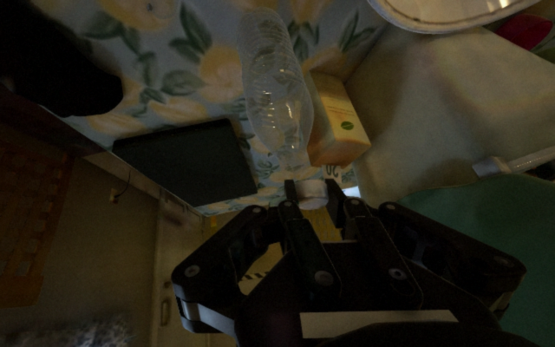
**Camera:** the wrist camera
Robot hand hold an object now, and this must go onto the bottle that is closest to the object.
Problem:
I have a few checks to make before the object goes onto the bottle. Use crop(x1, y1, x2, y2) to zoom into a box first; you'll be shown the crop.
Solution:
crop(250, 110, 350, 210)
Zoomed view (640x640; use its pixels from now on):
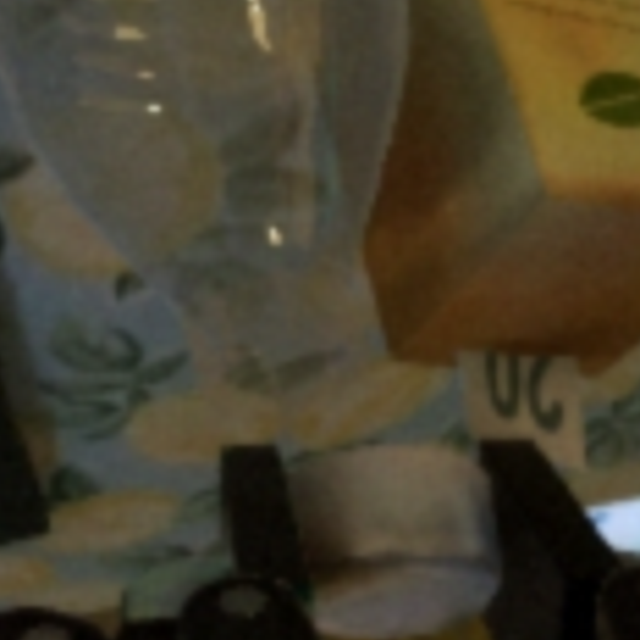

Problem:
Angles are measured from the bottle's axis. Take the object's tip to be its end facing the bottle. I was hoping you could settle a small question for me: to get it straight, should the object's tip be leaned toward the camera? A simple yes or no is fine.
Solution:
Yes

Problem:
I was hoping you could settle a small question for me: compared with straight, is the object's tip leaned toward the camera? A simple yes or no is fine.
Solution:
No

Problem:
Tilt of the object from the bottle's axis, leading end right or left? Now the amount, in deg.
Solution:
Right, 8°

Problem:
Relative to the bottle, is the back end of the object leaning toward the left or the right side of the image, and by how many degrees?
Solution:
Toward the left side, 8 degrees

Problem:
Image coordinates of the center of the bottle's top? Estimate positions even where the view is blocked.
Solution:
(287, 380)

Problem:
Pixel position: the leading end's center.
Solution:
(376, 494)

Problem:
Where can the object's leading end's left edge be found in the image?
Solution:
(264, 508)

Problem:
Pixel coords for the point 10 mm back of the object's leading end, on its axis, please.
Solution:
(385, 569)

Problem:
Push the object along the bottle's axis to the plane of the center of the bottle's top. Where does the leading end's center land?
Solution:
(342, 366)
